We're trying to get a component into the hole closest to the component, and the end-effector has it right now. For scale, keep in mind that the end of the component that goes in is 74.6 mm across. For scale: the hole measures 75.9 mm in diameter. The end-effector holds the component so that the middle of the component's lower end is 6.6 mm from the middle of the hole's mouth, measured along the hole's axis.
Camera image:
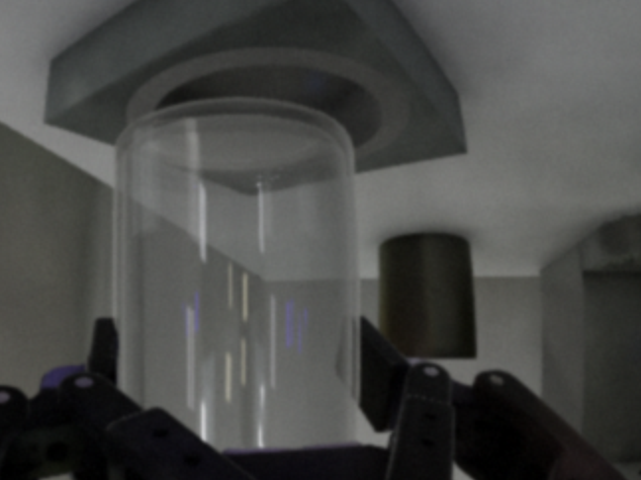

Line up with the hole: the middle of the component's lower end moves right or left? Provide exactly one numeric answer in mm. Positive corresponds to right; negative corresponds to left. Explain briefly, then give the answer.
Leading end at [232, 135], hole at [268, 124]
Gap along the axis ≈ 6.6 mm
Pushed straight in, it lands at [232, 117]
Its miss has a component of 35.4 px left
Scale that way ≈ 3.08 px/mm
Offset = 35.4 / 3.08 = 11.5 mm
Answer: 11.5
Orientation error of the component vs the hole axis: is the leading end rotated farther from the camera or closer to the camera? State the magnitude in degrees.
6 deg closer
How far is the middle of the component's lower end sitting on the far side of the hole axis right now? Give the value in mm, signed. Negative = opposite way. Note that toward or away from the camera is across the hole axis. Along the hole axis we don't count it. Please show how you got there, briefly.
Leading end at [232, 135], hole at [268, 124]
Gap along the axis ≈ 6.6 mm
Pushed straight in, it lands at [232, 117]
Its miss has a component of 8.1 px closer to the camera
Scale that way ≈ 1.32 px/mm
Offset = 8.1 / 1.32 = 6.1 mm
Answer: -6.1
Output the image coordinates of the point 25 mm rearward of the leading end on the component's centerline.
[235, 212]
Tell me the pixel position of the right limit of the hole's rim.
[380, 127]
